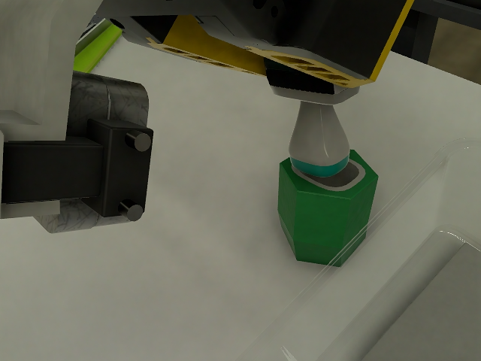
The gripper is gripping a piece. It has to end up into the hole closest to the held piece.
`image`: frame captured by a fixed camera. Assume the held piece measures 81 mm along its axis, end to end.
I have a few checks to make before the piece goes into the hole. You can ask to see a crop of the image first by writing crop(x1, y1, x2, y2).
crop(240, 60, 430, 250)
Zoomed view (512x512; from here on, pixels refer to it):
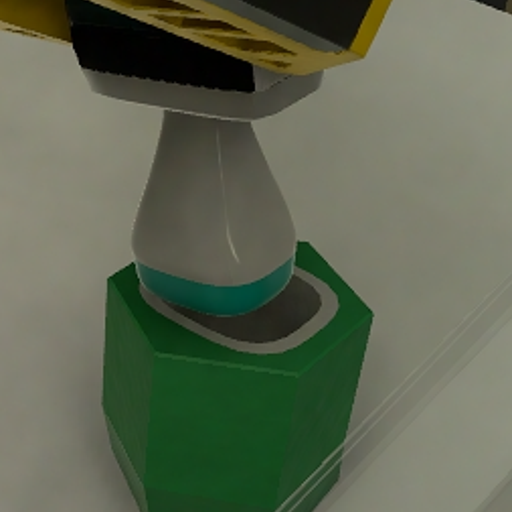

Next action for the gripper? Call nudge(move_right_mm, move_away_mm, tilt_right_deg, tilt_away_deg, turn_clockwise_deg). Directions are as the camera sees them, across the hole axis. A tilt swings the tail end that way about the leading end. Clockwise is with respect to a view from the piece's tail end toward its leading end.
nudge(4.0, 3.6, 9, -5, 0)

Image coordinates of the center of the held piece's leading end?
(215, 291)

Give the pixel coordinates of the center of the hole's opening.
(237, 293)

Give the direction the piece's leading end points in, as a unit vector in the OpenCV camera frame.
[0.15, 0.85, 0.50]

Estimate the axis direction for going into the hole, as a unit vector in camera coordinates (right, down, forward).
[0.03, 0.80, 0.60]

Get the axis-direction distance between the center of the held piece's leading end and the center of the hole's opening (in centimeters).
0.2 cm

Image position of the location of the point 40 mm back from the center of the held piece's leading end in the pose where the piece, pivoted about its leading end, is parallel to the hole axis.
(238, 87)

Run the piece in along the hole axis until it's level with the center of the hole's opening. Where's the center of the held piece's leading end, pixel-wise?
(213, 301)

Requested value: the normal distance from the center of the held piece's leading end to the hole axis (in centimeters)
0.5 cm
